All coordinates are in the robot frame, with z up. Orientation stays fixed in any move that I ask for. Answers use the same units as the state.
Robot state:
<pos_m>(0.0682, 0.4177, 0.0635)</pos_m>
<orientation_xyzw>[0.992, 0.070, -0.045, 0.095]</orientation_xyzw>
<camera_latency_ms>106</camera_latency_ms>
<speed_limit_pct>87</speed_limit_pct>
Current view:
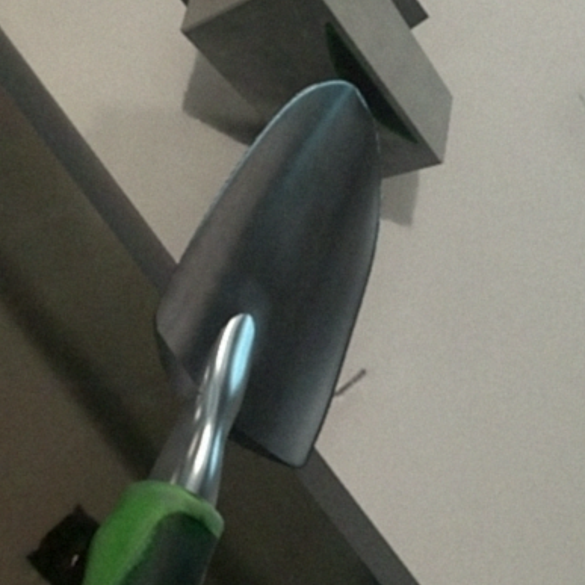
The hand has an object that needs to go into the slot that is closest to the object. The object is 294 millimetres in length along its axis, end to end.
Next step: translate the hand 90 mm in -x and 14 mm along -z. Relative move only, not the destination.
(-0.0900, 0.0000, -0.0140)
